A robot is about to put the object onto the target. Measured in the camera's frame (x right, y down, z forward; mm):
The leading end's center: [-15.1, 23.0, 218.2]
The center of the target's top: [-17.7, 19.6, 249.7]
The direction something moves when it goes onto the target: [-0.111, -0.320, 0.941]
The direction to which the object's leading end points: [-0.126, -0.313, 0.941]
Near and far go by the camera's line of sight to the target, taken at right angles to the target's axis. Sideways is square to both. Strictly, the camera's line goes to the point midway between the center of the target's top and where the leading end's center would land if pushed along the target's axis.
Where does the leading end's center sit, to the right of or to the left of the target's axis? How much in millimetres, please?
left, 0.3 mm
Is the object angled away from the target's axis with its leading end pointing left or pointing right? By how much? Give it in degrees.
left, 1°
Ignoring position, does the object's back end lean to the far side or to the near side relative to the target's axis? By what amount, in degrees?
0°
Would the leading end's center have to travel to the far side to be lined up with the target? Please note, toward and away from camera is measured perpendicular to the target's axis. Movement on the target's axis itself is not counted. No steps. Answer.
yes
